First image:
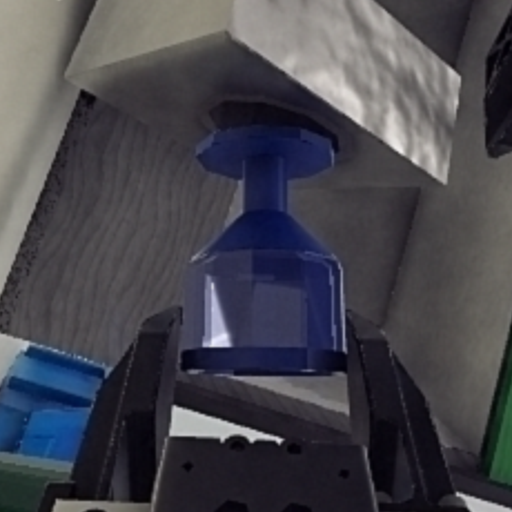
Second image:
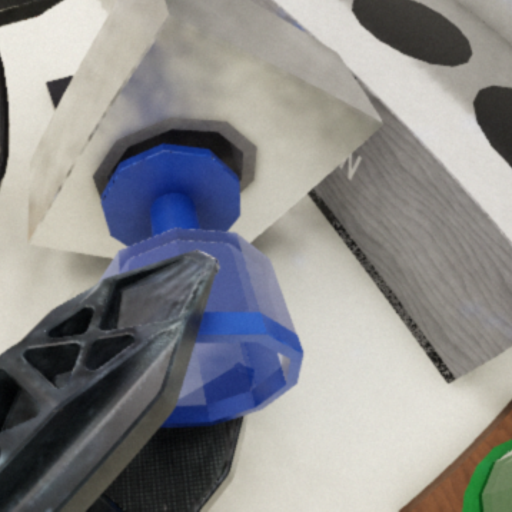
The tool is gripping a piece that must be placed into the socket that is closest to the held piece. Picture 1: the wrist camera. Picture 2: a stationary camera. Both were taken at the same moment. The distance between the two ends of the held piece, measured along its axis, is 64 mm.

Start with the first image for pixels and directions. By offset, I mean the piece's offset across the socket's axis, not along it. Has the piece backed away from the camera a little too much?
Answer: No
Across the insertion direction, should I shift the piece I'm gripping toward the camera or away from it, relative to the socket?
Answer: I should shift it away from the camera.
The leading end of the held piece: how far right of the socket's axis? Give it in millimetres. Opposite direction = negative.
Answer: -1.0
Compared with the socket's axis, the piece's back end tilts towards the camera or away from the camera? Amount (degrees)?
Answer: towards, 1°
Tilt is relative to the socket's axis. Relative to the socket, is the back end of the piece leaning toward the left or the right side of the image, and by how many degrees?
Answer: Toward the right side, 14 degrees
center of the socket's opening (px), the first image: [273, 131]
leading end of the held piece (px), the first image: [265, 149]
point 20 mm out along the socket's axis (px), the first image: [257, 189]
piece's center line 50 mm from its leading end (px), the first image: [265, 318]
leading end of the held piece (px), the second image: [171, 201]
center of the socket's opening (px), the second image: [177, 178]
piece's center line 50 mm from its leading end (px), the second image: [193, 337]
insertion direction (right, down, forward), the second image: [-0.24, -0.76, 0.61]
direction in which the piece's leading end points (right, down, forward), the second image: [-0.19, -0.58, 0.79]
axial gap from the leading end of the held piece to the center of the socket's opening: 7.8 mm
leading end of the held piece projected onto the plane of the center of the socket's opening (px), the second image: [167, 182]
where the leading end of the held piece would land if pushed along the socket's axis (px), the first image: [271, 127]
